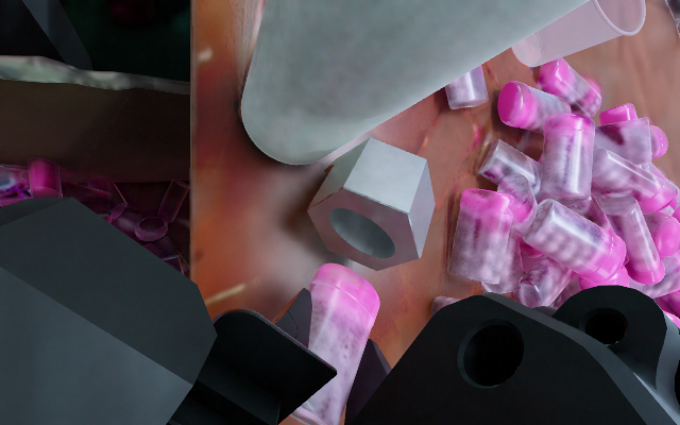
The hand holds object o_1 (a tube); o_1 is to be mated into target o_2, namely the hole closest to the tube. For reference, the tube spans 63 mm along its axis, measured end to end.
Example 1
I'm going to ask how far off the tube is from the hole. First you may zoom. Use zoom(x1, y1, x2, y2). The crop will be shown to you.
zoom(150, 75, 500, 425)
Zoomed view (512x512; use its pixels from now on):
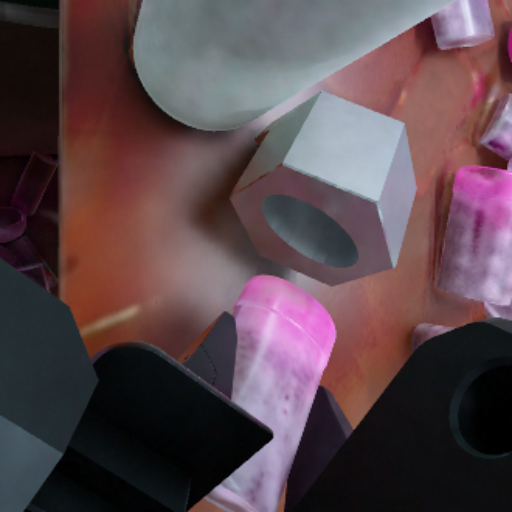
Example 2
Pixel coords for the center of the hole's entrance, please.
(310, 232)
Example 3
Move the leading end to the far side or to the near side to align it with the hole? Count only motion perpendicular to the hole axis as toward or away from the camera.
Near side
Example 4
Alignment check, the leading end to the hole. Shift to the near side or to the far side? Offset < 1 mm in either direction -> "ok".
Near side
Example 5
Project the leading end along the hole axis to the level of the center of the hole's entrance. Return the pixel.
(312, 259)
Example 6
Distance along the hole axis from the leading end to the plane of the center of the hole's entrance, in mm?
19 mm
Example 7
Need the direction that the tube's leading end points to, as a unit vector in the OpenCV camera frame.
[0.35, -0.65, 0.67]
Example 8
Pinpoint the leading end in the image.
(295, 302)
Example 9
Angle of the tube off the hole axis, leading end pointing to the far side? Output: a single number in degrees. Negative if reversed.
+3.7
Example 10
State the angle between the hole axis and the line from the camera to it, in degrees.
53.4
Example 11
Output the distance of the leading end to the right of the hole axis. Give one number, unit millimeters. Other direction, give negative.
+5
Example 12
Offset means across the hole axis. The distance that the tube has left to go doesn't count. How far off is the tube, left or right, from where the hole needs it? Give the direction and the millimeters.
5 mm right
